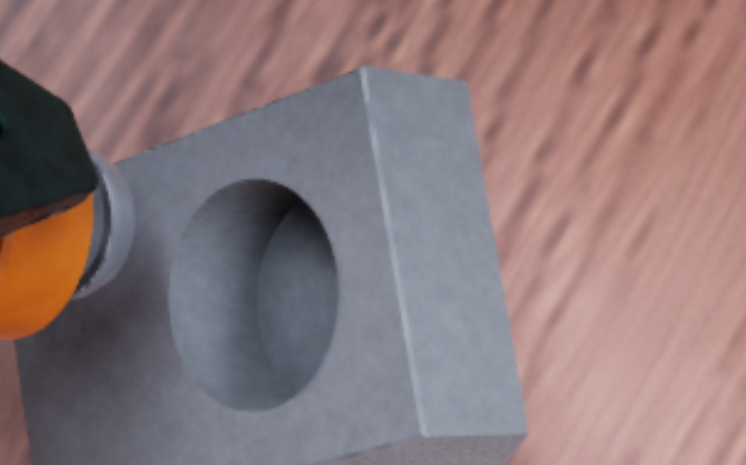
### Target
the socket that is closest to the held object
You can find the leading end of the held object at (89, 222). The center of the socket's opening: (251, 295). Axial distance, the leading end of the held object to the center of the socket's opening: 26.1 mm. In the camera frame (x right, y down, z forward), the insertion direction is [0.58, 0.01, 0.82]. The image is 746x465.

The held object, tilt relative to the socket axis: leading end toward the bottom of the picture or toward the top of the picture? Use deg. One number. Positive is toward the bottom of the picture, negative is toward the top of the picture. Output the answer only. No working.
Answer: 0

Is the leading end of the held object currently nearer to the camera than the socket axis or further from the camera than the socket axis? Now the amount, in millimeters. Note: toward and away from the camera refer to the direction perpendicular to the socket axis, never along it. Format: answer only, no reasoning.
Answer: 5 mm further

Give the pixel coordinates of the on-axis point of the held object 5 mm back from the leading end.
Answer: (61, 220)

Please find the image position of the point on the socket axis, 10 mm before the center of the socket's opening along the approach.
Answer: (201, 293)

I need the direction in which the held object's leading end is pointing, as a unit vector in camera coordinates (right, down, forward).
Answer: [0.59, 0.02, 0.81]

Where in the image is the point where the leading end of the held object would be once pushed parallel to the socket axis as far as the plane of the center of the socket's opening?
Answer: (226, 231)

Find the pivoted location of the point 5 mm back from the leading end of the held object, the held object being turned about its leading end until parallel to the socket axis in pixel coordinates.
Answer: (61, 221)

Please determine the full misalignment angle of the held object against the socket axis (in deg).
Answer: 1
